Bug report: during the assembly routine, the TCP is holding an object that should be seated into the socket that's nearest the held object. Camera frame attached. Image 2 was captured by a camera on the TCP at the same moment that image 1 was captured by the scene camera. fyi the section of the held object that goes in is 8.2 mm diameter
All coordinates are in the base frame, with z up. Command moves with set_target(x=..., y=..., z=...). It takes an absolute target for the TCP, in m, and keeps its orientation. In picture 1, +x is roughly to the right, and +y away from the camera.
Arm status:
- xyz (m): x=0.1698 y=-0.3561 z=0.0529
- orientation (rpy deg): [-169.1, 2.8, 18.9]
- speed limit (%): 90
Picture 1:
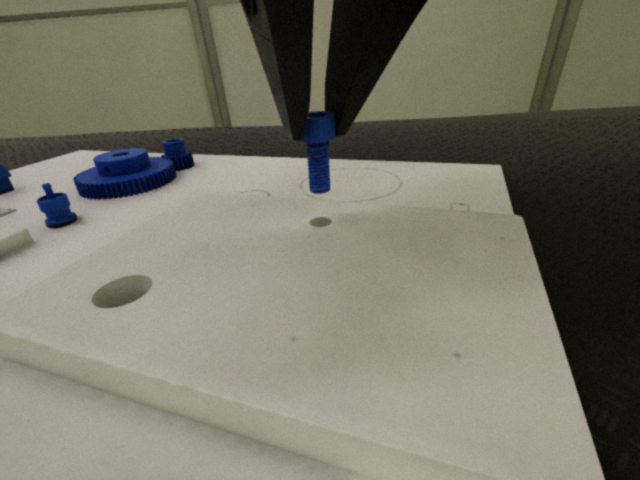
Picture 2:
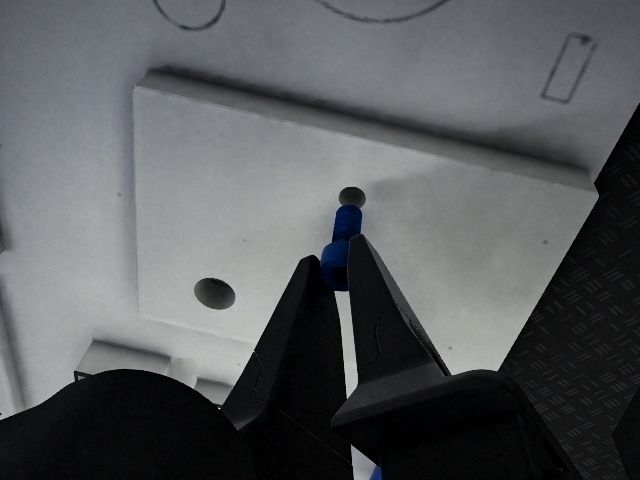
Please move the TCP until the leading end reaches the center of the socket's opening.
set_target(x=0.1691, y=-0.3585, z=0.0401)

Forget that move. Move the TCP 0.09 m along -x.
set_target(x=0.0798, y=-0.3561, z=0.0529)
